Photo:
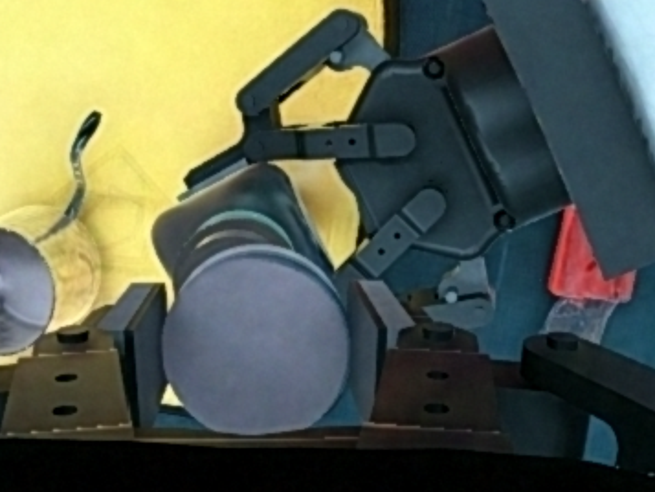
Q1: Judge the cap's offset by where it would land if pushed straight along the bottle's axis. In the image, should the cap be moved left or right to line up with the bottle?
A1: Left

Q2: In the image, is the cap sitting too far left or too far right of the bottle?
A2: Right

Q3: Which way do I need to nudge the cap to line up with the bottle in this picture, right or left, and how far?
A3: Left, 7.1 mm

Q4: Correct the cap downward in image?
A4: No

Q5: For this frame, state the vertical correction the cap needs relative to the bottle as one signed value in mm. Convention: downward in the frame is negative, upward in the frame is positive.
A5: +2.5 mm

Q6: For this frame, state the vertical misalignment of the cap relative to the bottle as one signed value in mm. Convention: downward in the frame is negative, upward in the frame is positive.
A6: -2.5 mm
